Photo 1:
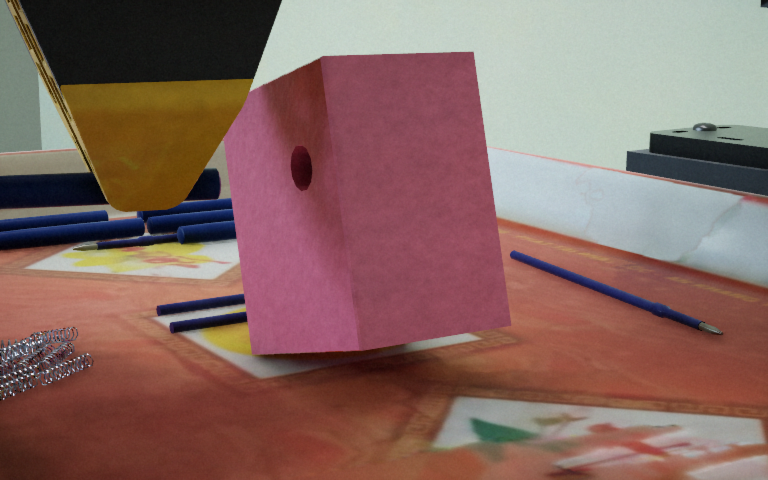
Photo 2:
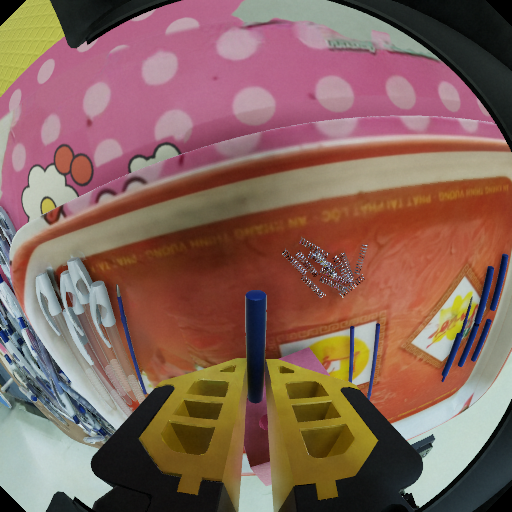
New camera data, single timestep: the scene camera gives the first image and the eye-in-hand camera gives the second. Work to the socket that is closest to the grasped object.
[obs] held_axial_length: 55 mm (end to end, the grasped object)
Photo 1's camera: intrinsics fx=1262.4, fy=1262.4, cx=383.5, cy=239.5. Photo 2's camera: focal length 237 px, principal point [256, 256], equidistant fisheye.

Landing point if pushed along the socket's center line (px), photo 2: [264, 419]
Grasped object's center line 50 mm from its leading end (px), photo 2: [255, 307]
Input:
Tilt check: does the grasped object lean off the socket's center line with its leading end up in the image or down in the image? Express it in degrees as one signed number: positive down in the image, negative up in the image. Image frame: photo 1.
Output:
2.3
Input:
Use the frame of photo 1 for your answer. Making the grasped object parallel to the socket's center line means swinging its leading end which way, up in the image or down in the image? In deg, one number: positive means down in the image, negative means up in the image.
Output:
-2.3
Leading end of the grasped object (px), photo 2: [255, 397]
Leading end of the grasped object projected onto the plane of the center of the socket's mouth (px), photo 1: [306, 176]
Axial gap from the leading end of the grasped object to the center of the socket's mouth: 21.5 mm
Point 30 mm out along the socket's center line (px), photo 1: [176, 177]
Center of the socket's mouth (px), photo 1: [301, 167]
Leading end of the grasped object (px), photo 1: [218, 183]
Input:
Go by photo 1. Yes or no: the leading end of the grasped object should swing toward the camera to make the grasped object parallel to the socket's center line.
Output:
No
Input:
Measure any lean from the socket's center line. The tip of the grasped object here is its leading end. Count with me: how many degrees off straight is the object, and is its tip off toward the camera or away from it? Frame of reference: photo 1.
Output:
11.7 degrees, toward the camera.
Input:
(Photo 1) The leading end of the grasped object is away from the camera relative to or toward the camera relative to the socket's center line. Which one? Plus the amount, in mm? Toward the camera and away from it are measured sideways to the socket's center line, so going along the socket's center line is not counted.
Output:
Toward, 2.3 mm
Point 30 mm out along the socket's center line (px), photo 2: [257, 389]
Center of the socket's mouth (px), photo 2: [269, 421]
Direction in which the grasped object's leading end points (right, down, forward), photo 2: [0.00, 0.93, 0.36]
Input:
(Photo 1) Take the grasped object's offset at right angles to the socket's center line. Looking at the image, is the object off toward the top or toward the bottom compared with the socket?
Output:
It's off toward the bottom of the image.
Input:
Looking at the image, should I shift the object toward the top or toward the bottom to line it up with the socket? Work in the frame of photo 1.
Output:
Shift it toward the top of the image.
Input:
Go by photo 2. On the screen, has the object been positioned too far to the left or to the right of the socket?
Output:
It has been positioned too far to the left.
